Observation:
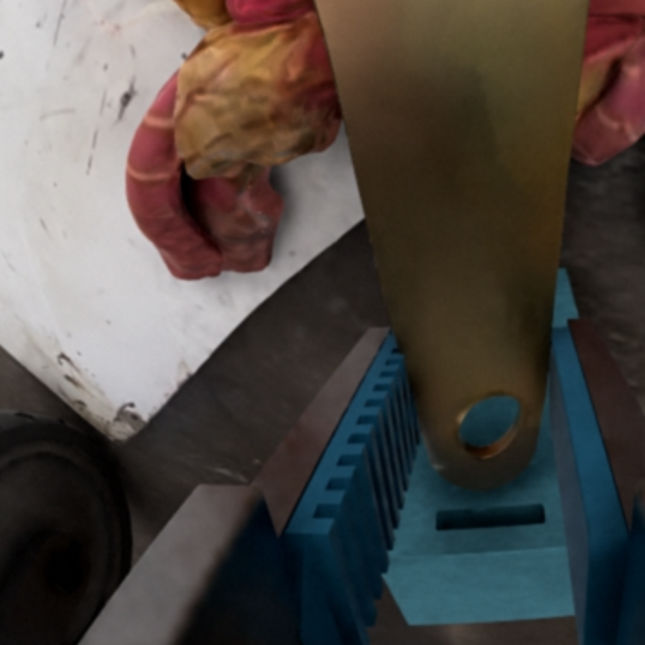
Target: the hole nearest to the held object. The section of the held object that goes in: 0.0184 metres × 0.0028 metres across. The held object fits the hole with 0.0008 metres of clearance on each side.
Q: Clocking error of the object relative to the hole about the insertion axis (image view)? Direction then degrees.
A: CCW 6 deg

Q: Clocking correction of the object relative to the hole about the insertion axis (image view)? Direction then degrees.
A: CW 6 deg

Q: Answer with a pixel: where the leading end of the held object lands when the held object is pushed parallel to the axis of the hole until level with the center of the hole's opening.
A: (486, 493)

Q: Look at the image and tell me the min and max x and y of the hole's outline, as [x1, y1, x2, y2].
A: [435, 503, 545, 530]

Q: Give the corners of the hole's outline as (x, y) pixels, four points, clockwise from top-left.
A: (436, 510), (543, 503), (545, 523), (435, 530)

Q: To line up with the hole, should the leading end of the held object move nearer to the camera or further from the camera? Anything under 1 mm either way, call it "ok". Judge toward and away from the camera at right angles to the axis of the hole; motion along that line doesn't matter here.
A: nearer

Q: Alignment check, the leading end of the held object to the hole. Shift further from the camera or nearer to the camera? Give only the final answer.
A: nearer

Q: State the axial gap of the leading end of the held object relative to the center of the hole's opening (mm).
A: 2.6 mm

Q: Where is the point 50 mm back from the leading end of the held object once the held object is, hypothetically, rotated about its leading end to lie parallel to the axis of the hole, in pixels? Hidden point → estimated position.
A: (456, 246)

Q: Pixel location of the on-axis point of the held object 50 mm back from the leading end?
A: (462, 246)

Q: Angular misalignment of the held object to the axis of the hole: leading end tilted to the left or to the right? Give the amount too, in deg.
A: left, 1°

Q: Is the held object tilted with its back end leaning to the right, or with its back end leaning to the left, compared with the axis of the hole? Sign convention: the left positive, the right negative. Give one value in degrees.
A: -1

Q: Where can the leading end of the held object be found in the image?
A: (485, 486)
